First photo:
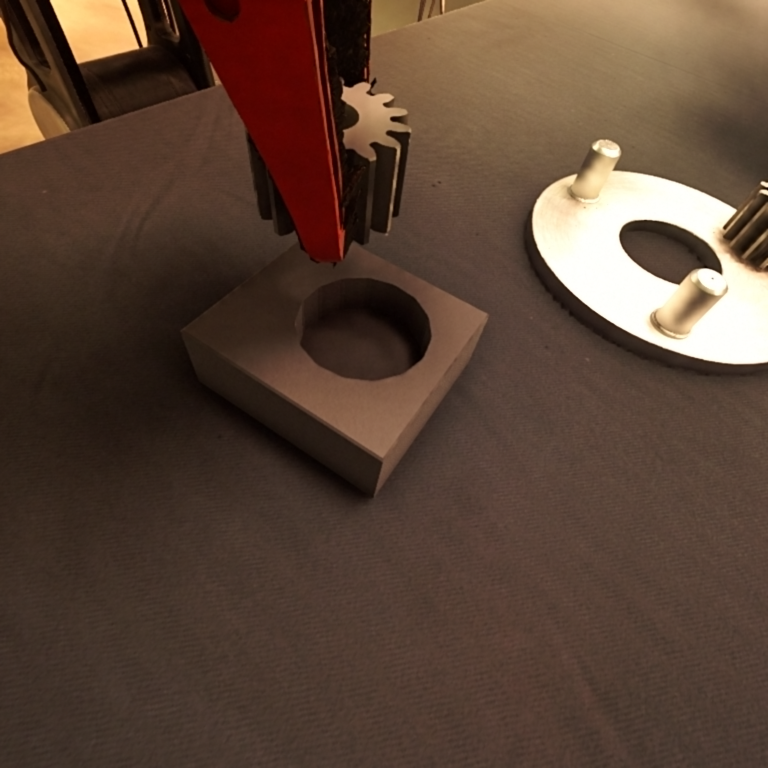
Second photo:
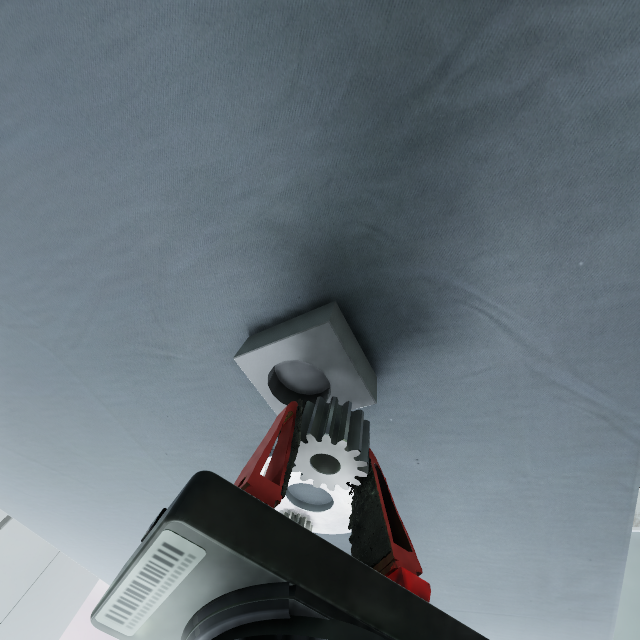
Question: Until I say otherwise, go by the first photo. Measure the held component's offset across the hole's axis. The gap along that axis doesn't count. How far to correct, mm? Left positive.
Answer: -13 mm
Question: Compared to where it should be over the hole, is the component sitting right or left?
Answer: left
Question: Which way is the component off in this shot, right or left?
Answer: It's off to the left.
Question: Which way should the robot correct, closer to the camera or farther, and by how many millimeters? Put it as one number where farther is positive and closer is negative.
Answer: -23 mm
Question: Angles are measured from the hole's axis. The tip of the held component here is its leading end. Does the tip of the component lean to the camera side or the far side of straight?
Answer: It leans to the far side, by 1.6°.
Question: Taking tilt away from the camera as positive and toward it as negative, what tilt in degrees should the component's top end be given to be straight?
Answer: +1.6°
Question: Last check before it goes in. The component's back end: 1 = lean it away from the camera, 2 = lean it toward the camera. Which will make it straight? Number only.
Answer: 1
